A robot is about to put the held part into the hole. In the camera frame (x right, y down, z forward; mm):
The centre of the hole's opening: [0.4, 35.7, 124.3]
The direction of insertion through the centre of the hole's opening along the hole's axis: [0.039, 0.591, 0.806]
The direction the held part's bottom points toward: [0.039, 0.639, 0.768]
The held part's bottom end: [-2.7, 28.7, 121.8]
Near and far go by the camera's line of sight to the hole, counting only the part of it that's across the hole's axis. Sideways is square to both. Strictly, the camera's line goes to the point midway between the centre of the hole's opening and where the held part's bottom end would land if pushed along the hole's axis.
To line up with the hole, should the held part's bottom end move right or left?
right

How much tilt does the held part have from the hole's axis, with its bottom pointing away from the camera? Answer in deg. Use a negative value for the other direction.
-3

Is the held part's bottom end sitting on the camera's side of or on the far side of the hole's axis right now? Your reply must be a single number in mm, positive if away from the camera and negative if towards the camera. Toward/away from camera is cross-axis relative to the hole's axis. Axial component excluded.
4.5
